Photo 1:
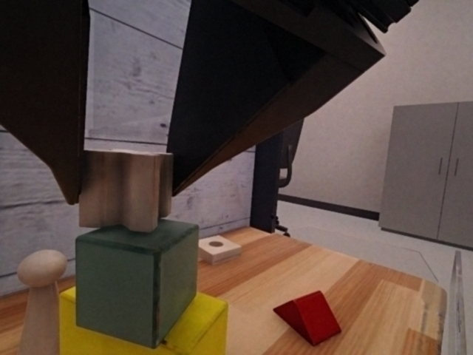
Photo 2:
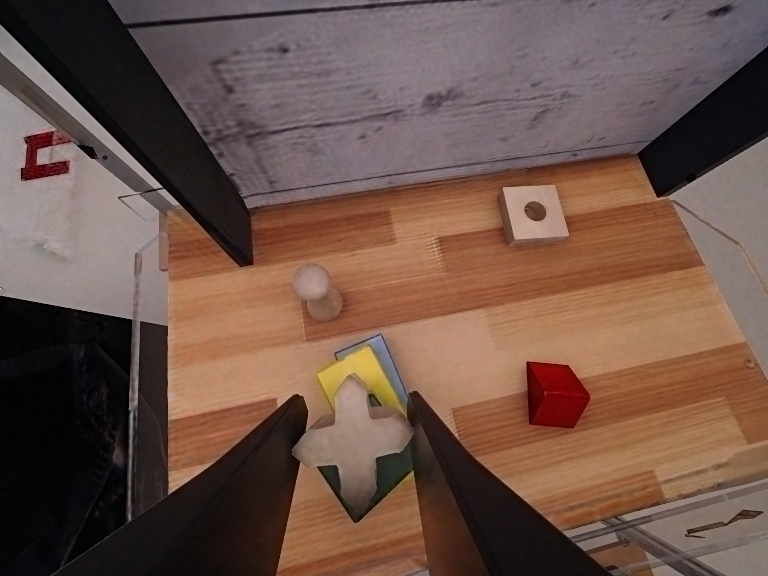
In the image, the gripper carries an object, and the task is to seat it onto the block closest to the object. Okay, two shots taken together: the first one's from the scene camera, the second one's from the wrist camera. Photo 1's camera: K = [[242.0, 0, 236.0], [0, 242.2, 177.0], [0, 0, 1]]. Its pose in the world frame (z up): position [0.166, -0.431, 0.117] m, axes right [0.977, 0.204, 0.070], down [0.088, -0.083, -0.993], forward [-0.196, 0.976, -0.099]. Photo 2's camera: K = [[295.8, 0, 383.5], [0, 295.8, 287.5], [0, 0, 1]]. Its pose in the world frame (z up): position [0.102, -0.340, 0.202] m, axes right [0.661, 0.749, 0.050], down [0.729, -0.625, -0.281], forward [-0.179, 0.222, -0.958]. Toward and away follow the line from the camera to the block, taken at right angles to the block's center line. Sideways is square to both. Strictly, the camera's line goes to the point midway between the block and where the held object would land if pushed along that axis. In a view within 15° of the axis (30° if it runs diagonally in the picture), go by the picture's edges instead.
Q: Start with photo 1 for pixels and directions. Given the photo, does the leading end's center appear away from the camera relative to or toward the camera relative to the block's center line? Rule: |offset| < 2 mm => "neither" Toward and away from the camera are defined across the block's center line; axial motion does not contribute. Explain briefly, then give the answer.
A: Photo 1: leading end at [130, 219], block at [145, 228]
Photo 2: leading end at [358, 423], block at [364, 455]
Let g be the gap along the axis, d the offset away from photo 1's camera, and s the offset to the right in photo 1
s ≈ -4.8 mm
In photo 1 it looks 3.7 mm out along the axis: 0.95 g + 0.31 d + 0.01 s = 3.7
In photo 2 it looks -9.6 mm out along the axis: 0.23 g - 0.95 d + 0.21 s = -9.6
Solving: g = 0.9 mm, d = 9.3 mm
Final answer: away
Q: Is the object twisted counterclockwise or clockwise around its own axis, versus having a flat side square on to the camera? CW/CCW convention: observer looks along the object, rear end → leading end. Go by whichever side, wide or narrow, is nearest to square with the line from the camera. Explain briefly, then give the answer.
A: Across its leading end, its midline runs from [98, 216] to [162, 221]
Square to the camera, that would run from [93, 220] to [164, 217]
So it's rolled about 23° clockwise
Final answer: clockwise
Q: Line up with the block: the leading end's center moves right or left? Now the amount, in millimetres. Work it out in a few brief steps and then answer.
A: Leading end at [130, 219], block at [145, 228]
Gap along the axis ≈ 0.9 mm
Pushed straight on, it lands at [130, 221]
Its miss has a component of 14.6 px left
Scale that way ≈ 3.02 px/mm
Offset = 14.6 / 3.02 = 4.8 mm
Final answer: right, 4.8 mm
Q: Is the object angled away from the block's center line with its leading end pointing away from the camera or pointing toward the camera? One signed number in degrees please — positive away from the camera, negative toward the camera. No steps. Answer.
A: 2
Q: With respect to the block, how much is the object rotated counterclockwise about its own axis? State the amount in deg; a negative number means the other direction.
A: 15
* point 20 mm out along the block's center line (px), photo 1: [147, 171]
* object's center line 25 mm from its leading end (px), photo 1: [132, 151]
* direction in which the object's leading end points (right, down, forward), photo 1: [-0.08, 0.99, 0.13]
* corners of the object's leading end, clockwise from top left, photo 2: [353, 371], [407, 414], [363, 479], [307, 432]
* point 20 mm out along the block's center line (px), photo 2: [363, 474]
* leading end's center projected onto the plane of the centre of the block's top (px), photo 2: [358, 422]
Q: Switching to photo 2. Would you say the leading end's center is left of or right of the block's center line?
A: left
